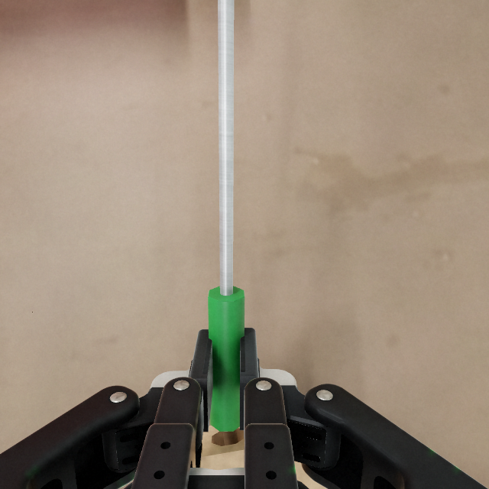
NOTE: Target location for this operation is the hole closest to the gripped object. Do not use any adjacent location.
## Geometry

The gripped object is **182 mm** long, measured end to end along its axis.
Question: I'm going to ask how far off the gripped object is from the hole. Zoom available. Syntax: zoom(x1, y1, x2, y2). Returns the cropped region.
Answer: zoom(130, 300, 300, 470)
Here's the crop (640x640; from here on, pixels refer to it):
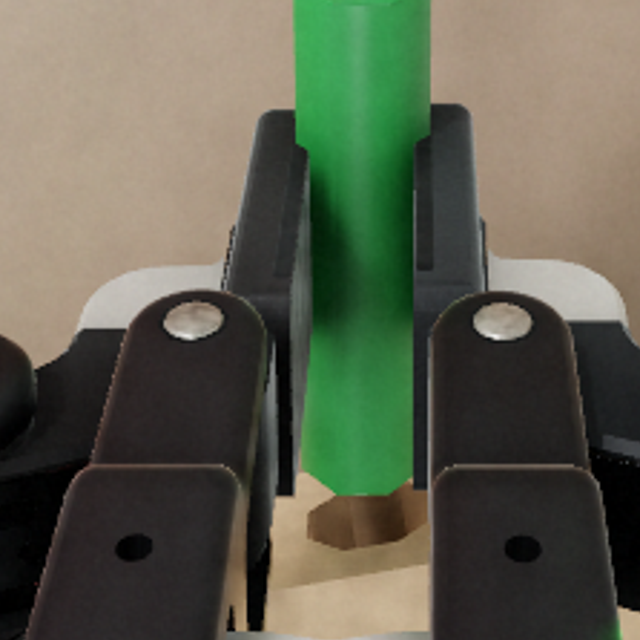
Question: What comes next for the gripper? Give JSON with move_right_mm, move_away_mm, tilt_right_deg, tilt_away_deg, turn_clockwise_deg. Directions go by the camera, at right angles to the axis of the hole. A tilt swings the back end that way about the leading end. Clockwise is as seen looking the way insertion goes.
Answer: {"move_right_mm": -0.2, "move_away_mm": 4.0, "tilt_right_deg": -7, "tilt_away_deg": 18, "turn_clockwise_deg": 0}
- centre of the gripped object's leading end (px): [363, 452]
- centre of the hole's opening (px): [371, 513]
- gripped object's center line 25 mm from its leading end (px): [363, 265]
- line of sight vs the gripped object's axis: 49°
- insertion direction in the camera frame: [0.16, 0.99, 0.03]
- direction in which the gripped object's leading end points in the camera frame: [-0.01, 0.95, 0.32]
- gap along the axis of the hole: 9.0 mm
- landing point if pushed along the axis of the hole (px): [376, 529]
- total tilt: 19°
